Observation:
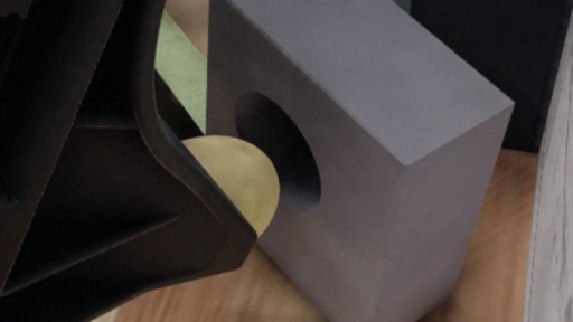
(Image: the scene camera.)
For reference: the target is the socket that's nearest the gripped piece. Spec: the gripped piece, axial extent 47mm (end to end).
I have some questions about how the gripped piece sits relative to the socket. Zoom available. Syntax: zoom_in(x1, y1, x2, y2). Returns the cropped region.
zoom_in(190, 40, 420, 270)
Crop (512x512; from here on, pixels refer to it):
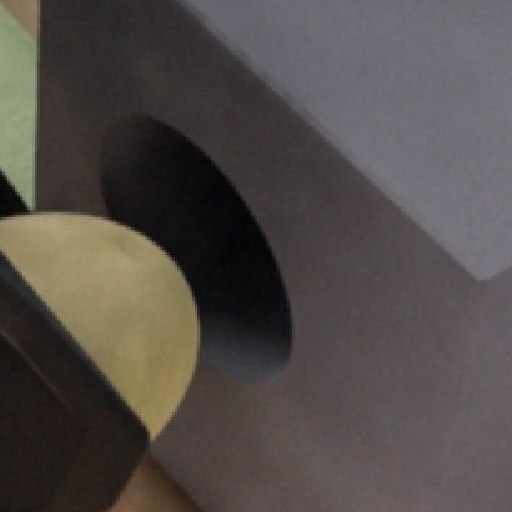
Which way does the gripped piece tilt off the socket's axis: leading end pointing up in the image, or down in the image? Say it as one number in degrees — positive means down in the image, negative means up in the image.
1
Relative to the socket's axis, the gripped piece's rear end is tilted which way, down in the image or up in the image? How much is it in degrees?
Up, 1°
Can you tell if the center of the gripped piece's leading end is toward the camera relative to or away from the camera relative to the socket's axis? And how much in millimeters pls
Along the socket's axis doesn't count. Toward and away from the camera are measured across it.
Away, 3.2 mm
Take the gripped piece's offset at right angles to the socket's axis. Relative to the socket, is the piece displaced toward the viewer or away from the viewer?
Away from the viewer
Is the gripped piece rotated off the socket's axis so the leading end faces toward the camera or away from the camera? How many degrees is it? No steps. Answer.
Away, 3°
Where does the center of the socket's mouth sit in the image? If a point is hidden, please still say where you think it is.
(192, 249)
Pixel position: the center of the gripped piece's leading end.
(174, 283)
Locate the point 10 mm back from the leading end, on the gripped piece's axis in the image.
(105, 318)
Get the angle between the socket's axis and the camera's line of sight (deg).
63°
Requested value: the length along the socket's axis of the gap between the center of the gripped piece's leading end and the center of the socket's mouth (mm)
2.5 mm
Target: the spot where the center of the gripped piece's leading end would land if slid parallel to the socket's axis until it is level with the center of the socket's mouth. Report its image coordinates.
(191, 273)
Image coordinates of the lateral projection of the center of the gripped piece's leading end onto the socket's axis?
(175, 259)
